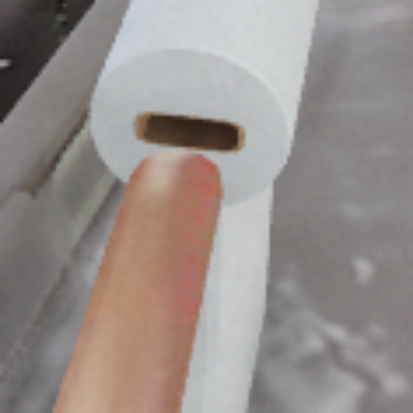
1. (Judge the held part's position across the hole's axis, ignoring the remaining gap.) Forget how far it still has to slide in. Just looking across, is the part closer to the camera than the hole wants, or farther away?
closer

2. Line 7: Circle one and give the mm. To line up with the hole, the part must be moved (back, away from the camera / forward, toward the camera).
Back, away from the camera, 3.5 mm
